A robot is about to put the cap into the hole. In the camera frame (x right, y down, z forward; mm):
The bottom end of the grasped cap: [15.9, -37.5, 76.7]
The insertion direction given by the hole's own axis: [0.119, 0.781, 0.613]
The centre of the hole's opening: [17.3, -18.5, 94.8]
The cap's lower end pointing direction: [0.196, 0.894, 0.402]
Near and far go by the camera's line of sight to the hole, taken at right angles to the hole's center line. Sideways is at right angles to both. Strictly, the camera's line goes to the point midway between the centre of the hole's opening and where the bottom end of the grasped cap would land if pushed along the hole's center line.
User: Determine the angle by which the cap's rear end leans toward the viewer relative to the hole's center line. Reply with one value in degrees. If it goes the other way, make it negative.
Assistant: -13
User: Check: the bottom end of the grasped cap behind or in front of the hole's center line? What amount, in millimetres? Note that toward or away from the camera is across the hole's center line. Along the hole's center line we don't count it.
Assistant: in front, 2 mm
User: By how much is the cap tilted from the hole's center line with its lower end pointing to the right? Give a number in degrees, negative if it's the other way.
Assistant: 7
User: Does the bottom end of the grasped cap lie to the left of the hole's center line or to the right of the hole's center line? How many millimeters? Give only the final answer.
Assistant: right, 2 mm
